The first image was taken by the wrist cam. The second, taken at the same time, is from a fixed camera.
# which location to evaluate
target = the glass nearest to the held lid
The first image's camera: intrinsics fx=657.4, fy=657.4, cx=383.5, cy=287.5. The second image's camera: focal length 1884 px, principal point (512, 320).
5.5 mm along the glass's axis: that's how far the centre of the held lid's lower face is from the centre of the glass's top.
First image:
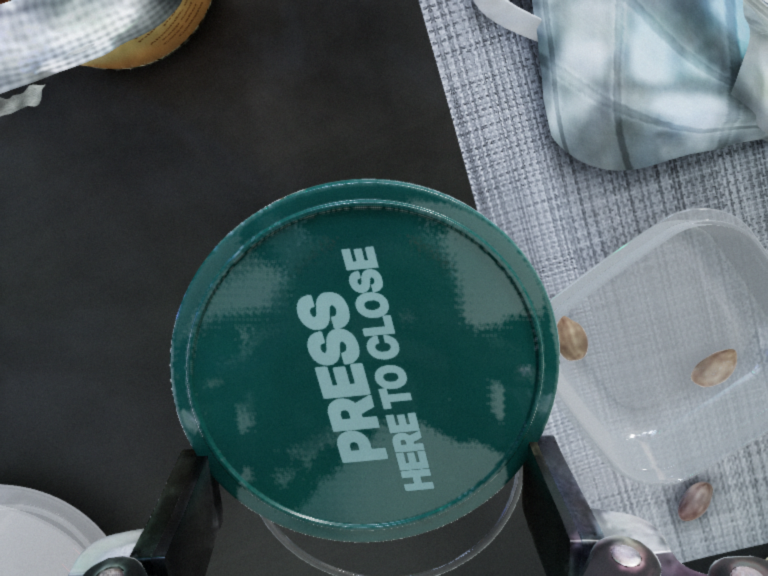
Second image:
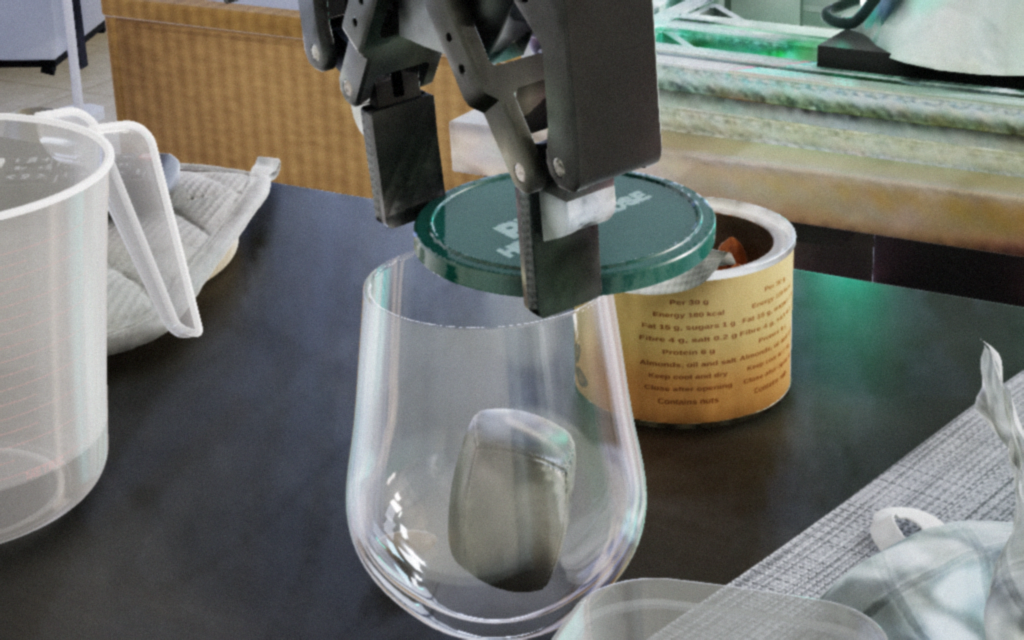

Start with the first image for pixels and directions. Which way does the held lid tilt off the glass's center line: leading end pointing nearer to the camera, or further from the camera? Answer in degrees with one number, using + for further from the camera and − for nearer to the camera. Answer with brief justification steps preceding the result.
If it were straight, the held lid would be seen about 23° from end-on
It's seen about 24° from end-on
Its tail end leans 24 - 23 = 1° further from the camera, so its leading end points nearer to the camera
Final answer: -1
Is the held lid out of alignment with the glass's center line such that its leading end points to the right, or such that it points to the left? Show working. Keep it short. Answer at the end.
Leading end at (366, 368)
10 mm back along its center line: (365, 387)
If it were straight, that would be at (364, 386)
The difference has a component of 1.6 px to the right
At about 4.57 px/mm, that's 1.6 / 4.57 = 0.4 mm
Its tail end leans asin(0.4 / 10) = 2° that way, so its leading end points to the left
Final answer: Left
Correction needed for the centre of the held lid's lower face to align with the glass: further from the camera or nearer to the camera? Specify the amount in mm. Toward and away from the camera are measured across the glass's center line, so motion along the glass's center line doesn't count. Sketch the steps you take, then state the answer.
The first image: leading end at (366, 368), glass at (384, 466)
The second image: leading end at (564, 237), glass at (487, 280)
Let g be the gap along the axis, d the offset away from the first image's camera, and s the offset to the right in the first image
s ≈ -5.8 mm
In the first image it looks -22.0 mm out along the axis: 0.51 g + 0.86 d + 0.03 s = -22.0
In the second image it looks 11.7 mm out along the axis: 0.93 g - 0.16 d - 0.33 s = 11.7
Solving: g = 5.6 mm, d = -28.7 mm
Final answer: Further, 28.7 mm
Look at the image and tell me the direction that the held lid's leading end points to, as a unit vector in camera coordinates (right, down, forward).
[-0.02, -0.29, 0.96]
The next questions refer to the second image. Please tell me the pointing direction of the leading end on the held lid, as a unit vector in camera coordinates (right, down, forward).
[0.04, 0.91, 0.42]
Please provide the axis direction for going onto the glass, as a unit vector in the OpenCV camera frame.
[0.03, 0.92, 0.39]
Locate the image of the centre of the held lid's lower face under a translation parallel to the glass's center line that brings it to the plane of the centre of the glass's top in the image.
(564, 255)
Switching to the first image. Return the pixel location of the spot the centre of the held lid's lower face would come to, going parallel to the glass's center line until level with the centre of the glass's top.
(367, 359)
